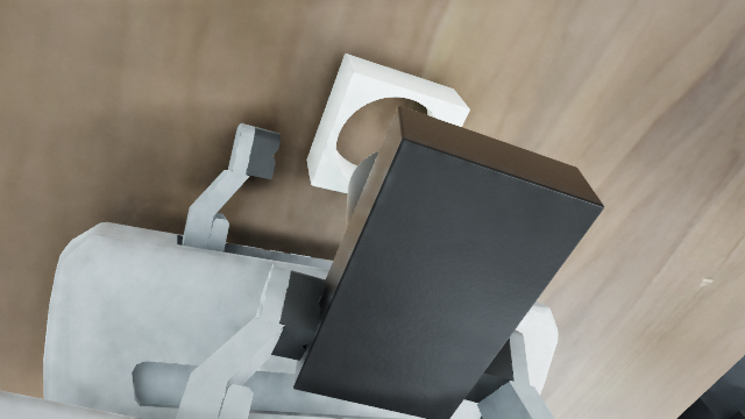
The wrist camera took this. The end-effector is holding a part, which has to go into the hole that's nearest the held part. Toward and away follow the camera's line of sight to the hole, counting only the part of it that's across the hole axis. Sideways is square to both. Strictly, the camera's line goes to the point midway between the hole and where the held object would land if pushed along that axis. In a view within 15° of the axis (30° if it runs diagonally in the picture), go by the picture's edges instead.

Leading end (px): (399, 192)
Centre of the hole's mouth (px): (389, 147)
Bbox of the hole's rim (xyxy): [335, 97, 441, 193]
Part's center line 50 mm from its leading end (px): (408, 288)
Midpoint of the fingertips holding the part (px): (393, 305)
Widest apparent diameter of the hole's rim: 108 px
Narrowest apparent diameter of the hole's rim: 92 px
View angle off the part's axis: 32°
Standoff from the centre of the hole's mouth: 22.1 mm
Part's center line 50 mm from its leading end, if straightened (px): (440, 292)
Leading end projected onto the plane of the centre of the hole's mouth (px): (385, 160)

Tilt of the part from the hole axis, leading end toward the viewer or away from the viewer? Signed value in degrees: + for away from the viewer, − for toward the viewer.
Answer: 6

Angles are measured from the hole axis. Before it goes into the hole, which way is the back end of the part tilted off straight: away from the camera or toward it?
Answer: The back end is tilted 6° toward the camera.

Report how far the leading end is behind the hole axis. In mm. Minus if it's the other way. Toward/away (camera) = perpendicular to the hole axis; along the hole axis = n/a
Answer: 4.6

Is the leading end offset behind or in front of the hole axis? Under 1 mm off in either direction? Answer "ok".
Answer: Behind
